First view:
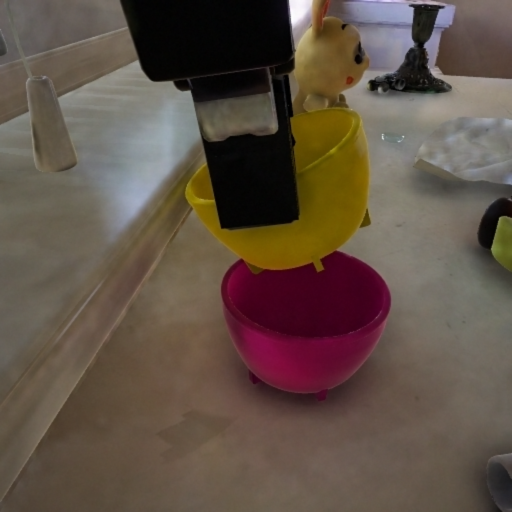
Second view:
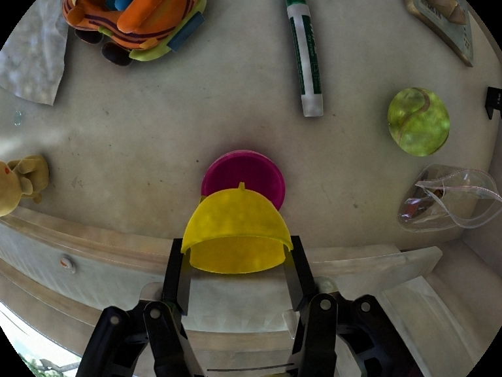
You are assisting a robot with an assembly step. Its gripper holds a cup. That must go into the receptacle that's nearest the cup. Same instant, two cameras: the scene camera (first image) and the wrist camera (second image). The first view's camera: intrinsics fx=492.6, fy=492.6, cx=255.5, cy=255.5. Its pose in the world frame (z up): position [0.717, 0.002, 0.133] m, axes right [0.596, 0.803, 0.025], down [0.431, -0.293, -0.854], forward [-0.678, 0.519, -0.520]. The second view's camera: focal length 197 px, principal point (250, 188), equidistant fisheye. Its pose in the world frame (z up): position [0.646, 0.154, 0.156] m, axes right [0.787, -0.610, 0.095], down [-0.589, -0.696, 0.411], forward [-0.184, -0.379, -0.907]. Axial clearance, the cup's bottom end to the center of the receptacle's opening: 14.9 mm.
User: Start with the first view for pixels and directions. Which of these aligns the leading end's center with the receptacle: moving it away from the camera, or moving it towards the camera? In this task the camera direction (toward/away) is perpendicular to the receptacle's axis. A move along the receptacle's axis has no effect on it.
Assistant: Towards
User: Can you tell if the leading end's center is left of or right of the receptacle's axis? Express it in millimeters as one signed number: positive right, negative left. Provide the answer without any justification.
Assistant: -0.6
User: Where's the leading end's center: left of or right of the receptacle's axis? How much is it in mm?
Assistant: Left, 0.6 mm
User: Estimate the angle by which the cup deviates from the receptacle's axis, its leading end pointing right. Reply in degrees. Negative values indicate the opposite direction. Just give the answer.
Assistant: 25
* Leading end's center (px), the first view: (307, 240)
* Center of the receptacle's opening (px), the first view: (305, 285)
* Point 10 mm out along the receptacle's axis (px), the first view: (307, 261)
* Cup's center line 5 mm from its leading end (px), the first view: (302, 228)
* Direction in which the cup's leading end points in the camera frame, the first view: [0.41, 0.79, 0.46]
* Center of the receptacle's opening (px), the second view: (243, 194)
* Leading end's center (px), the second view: (235, 205)
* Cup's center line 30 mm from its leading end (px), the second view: (237, 251)
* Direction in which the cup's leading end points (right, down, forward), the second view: [-0.08, -0.76, 0.64]
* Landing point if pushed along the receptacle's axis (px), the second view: (234, 195)
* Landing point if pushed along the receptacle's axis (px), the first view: (304, 276)
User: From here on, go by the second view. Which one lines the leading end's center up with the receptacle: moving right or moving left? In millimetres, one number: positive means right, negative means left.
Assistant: 6.1
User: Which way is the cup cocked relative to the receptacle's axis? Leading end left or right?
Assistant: Right
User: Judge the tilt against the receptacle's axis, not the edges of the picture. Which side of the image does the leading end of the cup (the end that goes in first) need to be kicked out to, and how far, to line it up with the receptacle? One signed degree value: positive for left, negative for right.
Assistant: 2°
